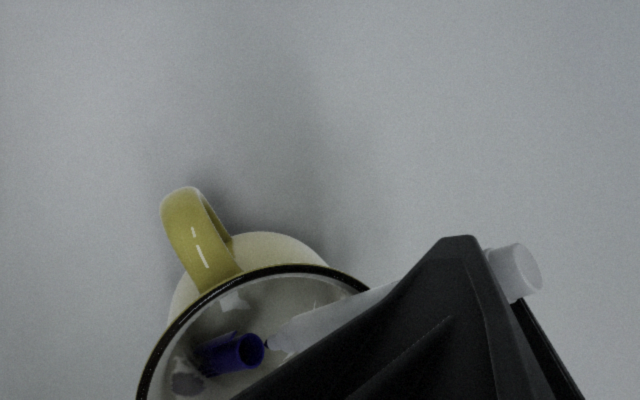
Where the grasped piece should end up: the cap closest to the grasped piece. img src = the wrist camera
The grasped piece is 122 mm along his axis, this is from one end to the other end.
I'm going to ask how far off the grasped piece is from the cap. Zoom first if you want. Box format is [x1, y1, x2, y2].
[210, 300, 310, 400]
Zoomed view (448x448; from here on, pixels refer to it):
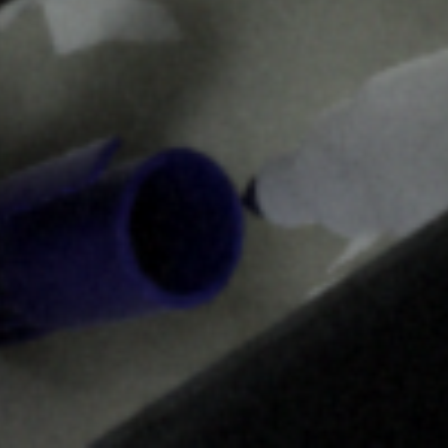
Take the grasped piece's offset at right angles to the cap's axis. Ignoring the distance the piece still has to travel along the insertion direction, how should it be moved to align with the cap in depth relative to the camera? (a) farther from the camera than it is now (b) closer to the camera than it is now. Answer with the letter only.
b
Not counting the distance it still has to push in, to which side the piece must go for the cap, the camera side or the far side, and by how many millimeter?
To the camera side, 4 mm.
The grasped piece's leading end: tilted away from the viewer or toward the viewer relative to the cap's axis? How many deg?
4.6° away
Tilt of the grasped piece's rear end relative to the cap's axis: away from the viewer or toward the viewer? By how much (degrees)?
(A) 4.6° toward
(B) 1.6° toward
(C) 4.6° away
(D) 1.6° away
A
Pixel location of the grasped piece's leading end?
[247, 200]
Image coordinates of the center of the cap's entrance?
[184, 226]
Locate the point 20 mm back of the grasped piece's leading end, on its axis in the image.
[357, 167]
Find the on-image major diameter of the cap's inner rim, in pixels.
136
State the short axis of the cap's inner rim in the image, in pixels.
107
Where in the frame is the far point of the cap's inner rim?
[235, 212]
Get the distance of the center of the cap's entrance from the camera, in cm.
18.5 cm
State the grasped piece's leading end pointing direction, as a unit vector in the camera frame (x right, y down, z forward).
[-0.63, 0.42, 0.66]
